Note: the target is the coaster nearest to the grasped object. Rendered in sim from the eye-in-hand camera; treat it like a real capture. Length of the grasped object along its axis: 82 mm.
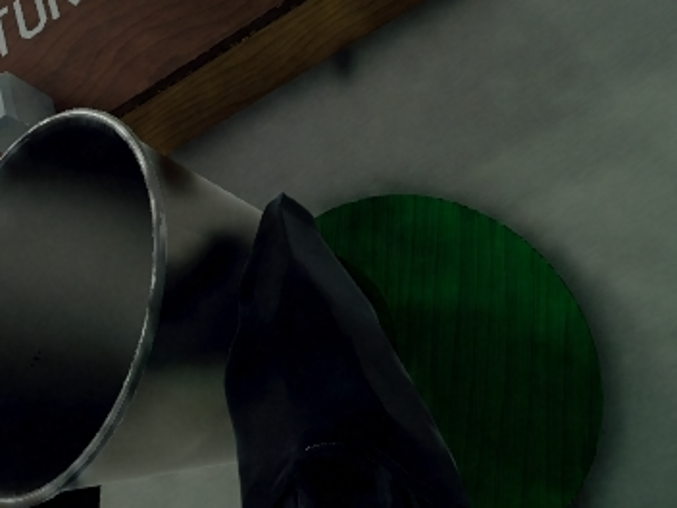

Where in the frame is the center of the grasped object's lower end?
(313, 346)
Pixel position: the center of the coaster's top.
(396, 362)
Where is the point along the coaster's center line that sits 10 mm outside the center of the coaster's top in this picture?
(387, 360)
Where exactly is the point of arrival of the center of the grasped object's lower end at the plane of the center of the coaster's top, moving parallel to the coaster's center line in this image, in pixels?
(330, 350)
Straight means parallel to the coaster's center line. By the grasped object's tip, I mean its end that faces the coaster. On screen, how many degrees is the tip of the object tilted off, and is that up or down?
3°, down
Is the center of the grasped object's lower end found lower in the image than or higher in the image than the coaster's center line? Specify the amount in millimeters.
Higher, 3.5 mm
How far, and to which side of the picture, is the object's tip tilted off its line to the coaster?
15° to the right
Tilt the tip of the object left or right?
Left
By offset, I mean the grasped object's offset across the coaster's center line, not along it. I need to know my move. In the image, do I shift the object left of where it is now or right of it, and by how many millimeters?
Right of it, 16.3 mm
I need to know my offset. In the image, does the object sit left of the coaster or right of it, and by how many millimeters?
Left of it, 16.3 mm
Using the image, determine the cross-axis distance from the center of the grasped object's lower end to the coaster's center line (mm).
16.7 mm
